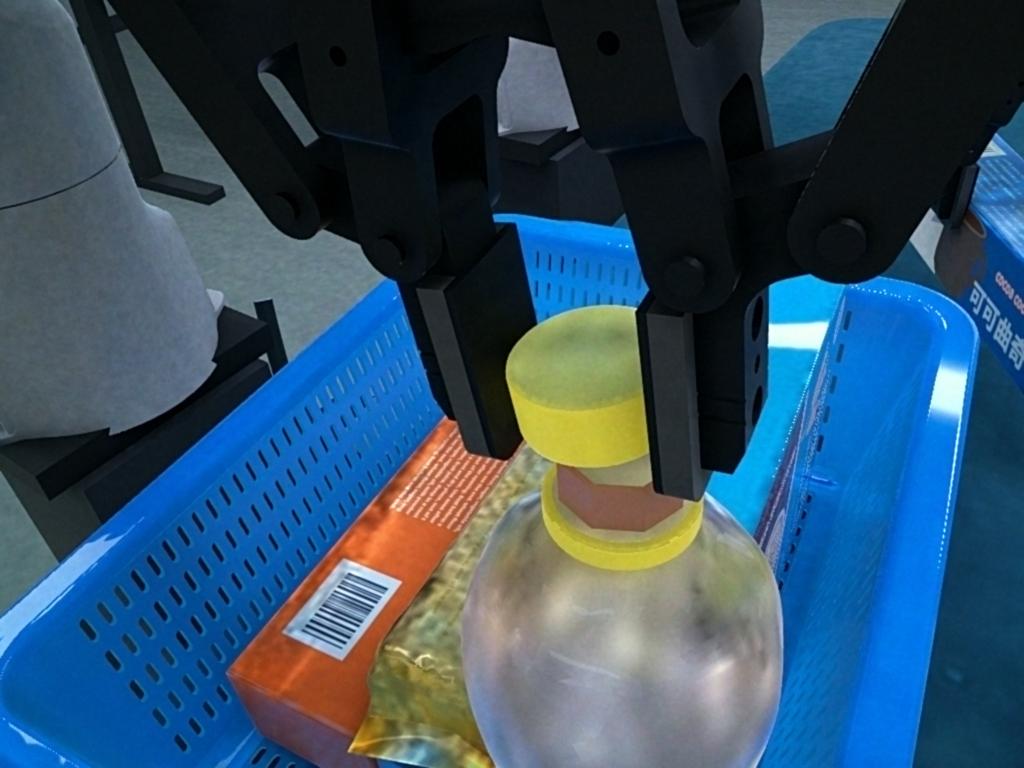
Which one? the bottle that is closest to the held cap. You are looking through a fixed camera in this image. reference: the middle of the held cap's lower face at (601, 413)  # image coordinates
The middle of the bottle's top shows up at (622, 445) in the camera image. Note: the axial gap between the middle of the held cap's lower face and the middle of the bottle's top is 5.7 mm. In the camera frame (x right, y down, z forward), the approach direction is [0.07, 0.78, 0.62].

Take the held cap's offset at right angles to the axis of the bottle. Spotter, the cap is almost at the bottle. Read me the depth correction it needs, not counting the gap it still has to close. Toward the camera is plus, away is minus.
+2.1 mm

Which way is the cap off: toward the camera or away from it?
Away from the camera, 2.1 mm.

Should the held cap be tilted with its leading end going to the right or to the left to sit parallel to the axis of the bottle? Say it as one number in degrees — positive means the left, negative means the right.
8

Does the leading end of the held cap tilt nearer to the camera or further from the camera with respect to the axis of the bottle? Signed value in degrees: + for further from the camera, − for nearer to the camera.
0

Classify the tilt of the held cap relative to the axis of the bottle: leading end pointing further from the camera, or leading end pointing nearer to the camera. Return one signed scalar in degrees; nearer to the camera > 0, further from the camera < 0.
0

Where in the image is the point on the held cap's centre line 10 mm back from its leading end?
(593, 368)

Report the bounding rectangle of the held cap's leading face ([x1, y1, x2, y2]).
[520, 362, 686, 471]

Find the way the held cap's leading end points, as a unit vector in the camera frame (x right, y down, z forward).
[0.21, 0.78, 0.59]

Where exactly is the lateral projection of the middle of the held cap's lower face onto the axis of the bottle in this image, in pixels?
(622, 421)

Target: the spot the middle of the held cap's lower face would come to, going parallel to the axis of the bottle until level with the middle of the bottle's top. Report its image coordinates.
(602, 437)

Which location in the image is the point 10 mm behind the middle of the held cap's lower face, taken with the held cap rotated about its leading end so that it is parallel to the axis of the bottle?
(601, 368)
